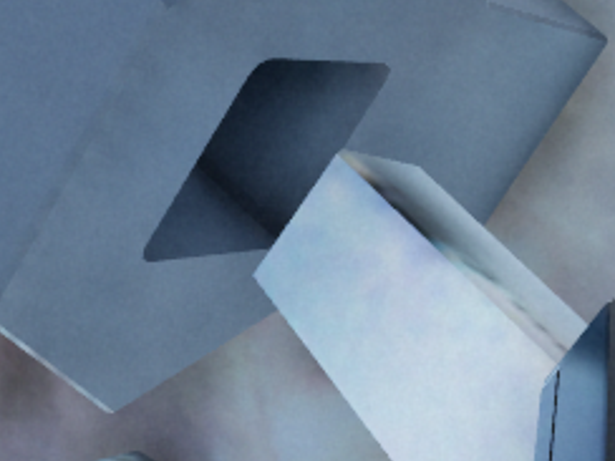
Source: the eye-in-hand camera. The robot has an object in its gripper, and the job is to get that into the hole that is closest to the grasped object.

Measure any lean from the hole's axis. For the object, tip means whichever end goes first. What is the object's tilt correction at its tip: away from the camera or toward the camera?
The tip needs 3° toward the camera.
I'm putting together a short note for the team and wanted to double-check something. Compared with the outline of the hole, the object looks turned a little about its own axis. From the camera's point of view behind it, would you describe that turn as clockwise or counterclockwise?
Clockwise
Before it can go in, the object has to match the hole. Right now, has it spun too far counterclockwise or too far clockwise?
clockwise
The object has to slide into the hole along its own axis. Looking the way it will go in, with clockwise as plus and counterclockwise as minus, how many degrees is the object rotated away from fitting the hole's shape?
+6°
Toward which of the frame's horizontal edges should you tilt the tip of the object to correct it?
Toward the bottom edge
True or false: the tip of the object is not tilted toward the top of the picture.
False
